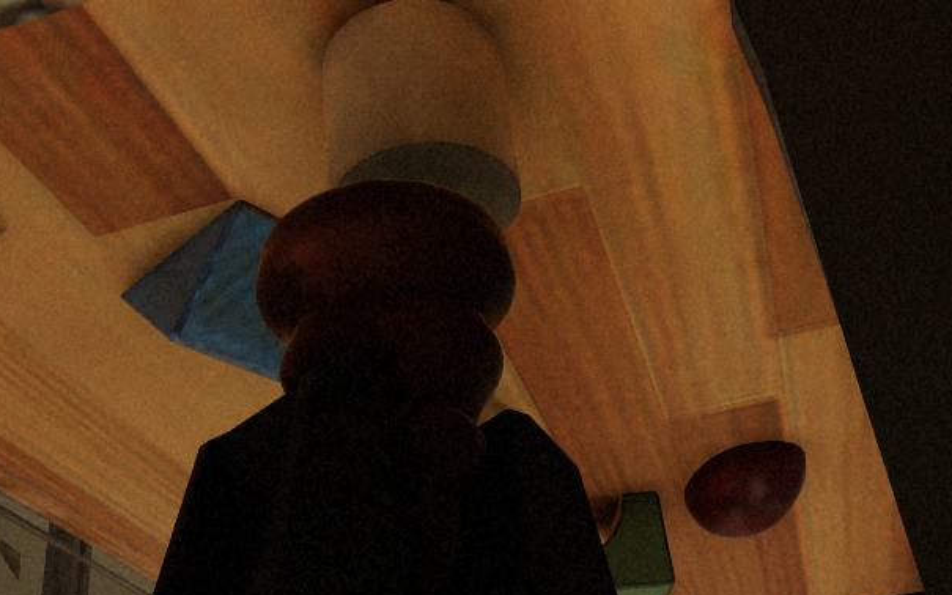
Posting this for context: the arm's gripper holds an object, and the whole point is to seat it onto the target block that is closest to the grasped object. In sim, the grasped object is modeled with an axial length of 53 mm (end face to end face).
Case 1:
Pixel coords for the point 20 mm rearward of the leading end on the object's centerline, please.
[392, 373]
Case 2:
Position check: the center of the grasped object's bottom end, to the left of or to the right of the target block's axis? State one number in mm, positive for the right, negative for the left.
-6
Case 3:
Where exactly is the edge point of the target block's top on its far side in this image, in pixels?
[429, 265]
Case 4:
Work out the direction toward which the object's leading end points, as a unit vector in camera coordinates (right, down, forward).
[-0.10, -0.83, 0.54]
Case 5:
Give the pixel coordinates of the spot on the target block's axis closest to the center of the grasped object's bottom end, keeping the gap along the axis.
[434, 285]
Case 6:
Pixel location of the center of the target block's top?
[426, 208]
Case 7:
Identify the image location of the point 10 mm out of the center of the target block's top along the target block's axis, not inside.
[431, 263]
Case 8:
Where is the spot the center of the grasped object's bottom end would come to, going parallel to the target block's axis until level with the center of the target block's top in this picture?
[377, 164]
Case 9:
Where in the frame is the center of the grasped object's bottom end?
[383, 243]
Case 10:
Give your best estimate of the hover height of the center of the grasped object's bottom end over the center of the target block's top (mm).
14
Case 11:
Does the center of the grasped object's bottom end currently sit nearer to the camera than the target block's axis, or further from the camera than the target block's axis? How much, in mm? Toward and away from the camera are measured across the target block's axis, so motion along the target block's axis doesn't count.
11 mm nearer
